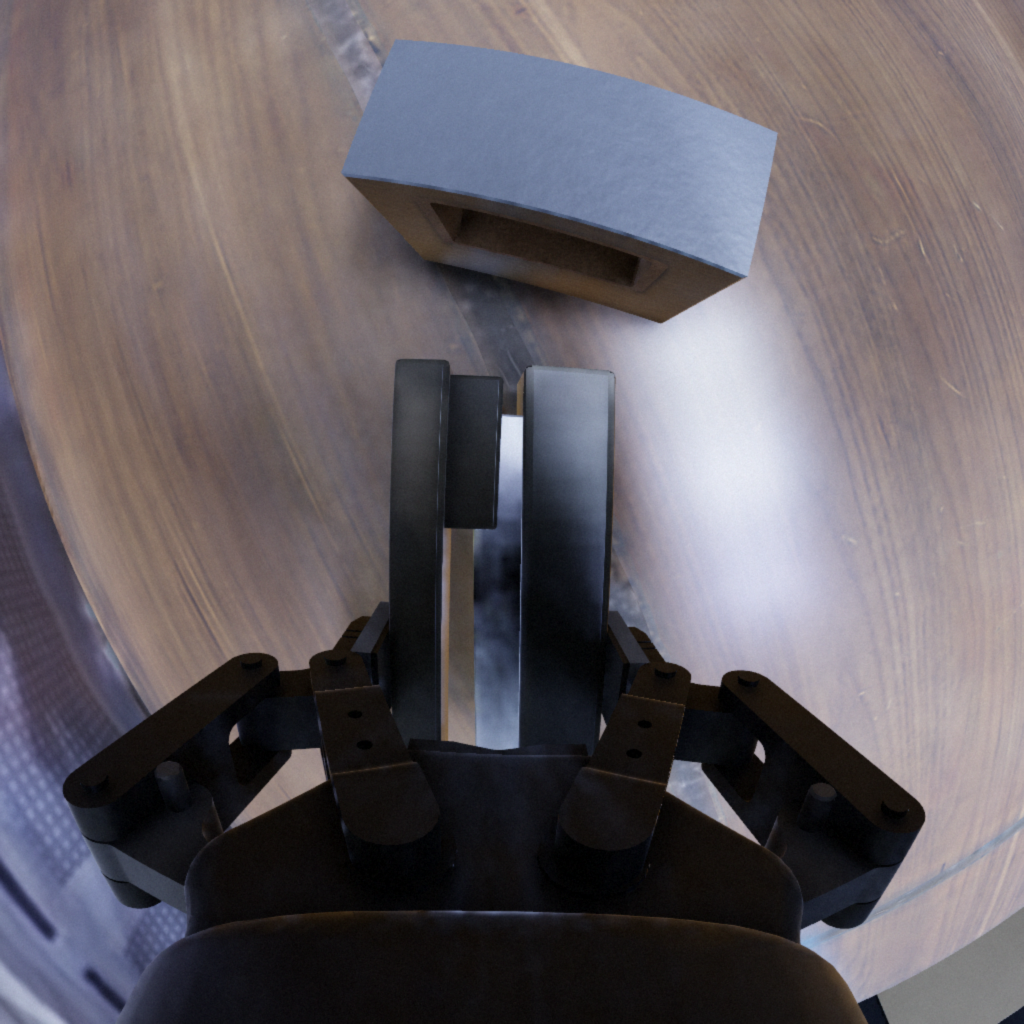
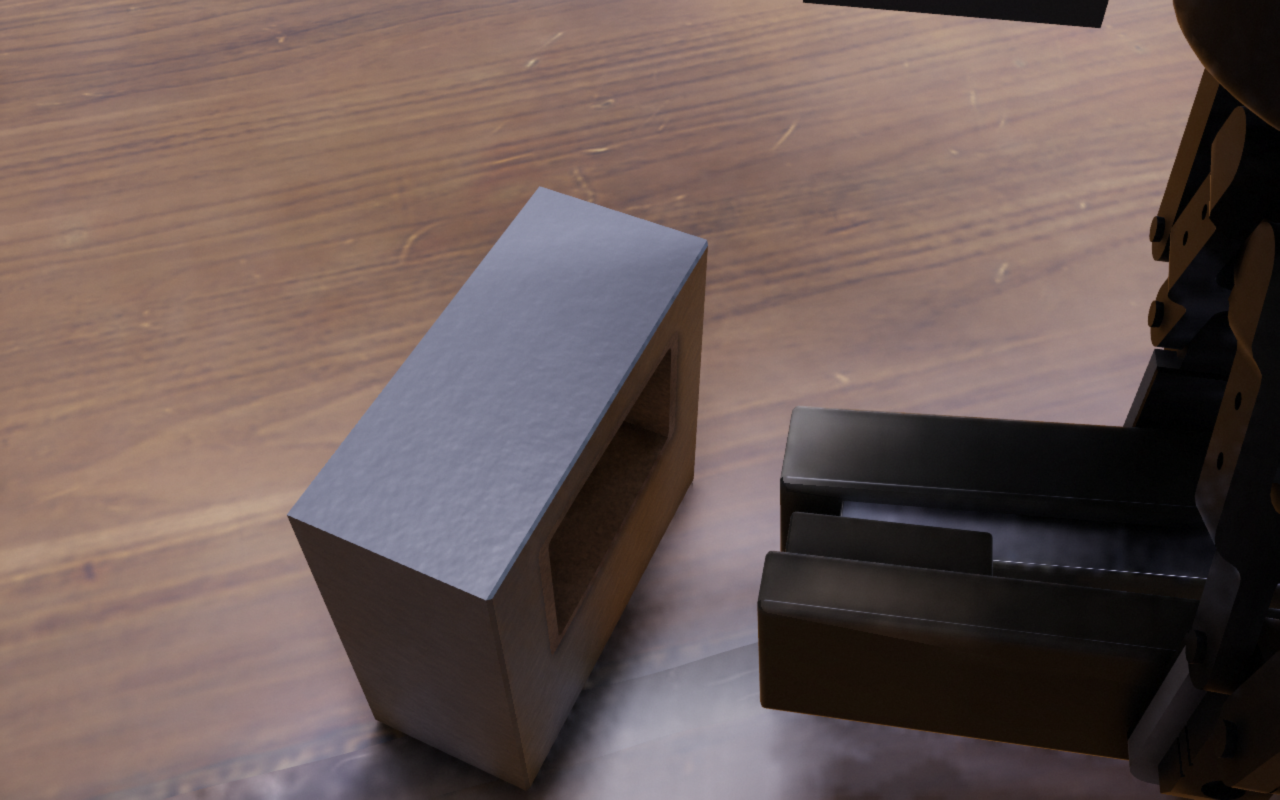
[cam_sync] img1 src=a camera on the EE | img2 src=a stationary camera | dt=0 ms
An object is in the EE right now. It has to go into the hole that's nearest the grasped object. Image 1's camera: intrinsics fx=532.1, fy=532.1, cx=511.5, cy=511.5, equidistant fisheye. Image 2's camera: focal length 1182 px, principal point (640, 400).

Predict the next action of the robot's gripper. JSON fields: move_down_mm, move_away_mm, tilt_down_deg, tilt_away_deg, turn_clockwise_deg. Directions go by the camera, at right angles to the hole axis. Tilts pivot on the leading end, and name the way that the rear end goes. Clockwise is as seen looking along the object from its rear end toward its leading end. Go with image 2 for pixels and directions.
{"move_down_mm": 0.2, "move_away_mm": 0.4, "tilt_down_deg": 15, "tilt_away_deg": -2, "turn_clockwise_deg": -5}
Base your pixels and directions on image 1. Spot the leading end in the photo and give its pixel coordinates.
(505, 371)
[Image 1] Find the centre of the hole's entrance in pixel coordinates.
(541, 246)
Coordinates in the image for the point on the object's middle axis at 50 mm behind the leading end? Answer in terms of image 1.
(496, 560)
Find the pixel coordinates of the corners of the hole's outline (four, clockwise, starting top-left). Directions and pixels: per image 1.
(428, 201), (655, 260), (630, 289), (453, 241)
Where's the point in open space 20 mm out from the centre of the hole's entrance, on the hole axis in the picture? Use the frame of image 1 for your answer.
(521, 316)
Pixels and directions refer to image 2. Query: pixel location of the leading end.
(776, 548)
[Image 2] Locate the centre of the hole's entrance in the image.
(615, 486)
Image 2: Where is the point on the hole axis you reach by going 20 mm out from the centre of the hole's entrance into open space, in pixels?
(704, 521)
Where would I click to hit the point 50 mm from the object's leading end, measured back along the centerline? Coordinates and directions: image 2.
(1039, 578)
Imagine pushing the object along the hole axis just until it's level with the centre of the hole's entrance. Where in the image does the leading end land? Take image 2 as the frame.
(615, 485)
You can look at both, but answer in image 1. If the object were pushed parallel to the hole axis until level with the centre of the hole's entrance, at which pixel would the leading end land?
(541, 246)
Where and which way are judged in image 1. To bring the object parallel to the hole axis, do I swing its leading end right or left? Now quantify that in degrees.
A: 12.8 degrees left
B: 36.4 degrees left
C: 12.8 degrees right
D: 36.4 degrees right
C
